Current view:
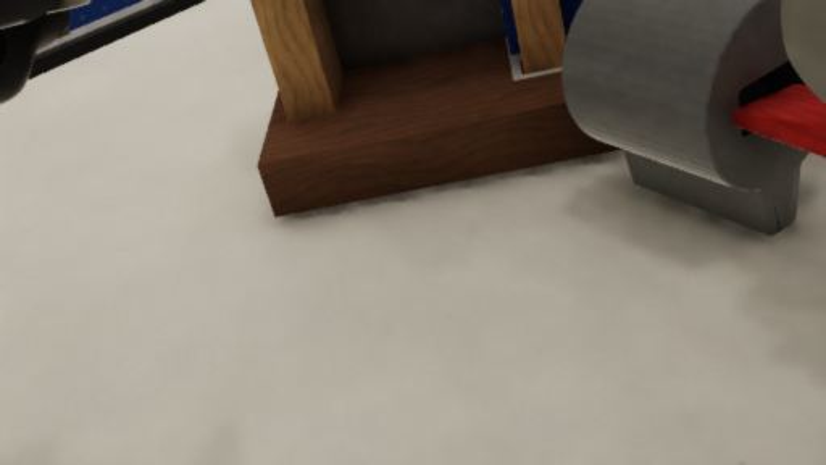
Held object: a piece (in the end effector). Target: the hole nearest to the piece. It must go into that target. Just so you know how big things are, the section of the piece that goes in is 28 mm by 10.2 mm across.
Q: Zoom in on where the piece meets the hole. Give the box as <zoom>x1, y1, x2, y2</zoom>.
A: <zoom>636, 0, 826, 190</zoom>
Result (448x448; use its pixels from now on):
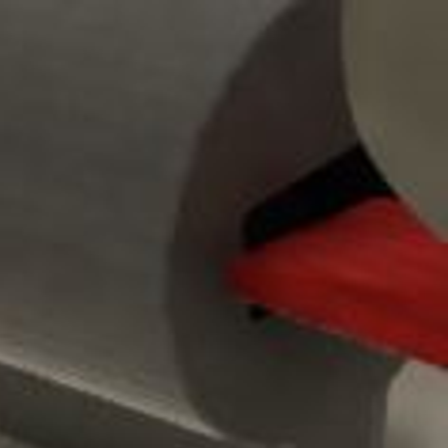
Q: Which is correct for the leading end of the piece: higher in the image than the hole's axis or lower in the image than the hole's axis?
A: lower
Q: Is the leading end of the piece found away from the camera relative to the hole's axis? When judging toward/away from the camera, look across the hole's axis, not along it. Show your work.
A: Leading end at (301, 245), hole at (334, 216)
Gap along the axis ≈ 0.6 mm
Pushed straight in, it lands at (297, 244)
Its miss has a component of 26.5 px toward the camera
Scale that way ≈ 4.76 px/mm
Offset = 26.5 / 4.76 = 5.6 mm
So: no
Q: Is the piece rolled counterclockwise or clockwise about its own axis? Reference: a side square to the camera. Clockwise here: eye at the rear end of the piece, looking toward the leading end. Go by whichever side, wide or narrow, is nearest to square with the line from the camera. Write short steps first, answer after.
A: Across its leading end, its midline runs from (300, 265) to (301, 225)
Square to the camera, that would run from (294, 266) to (307, 224)
So it's rolled about 25° counterclockwise
So: counterclockwise
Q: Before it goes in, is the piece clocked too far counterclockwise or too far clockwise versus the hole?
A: clockwise
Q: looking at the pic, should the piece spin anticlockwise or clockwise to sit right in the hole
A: anticlockwise
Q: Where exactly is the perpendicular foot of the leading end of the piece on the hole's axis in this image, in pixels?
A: (338, 217)
